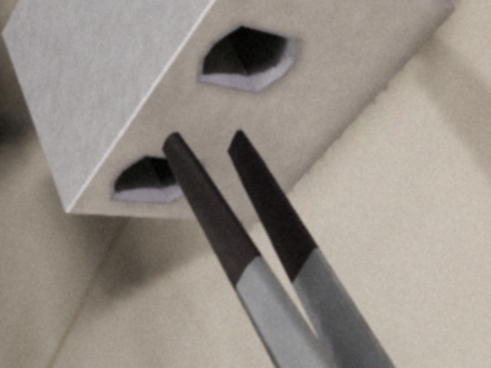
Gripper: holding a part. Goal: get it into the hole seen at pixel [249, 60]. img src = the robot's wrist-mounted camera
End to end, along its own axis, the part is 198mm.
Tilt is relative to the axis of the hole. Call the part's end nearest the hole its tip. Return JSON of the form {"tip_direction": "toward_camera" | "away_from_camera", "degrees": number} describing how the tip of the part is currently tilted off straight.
{"tip_direction": "away_from_camera", "degrees": 4}
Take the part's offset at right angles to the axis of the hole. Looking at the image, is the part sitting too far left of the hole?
Yes
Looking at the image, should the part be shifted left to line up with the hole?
No
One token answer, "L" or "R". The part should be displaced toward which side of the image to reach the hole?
R
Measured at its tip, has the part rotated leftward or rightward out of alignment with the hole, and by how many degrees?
Leftward, 4°
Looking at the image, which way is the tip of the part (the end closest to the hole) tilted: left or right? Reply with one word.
left
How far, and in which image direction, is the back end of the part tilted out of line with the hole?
4° to the right
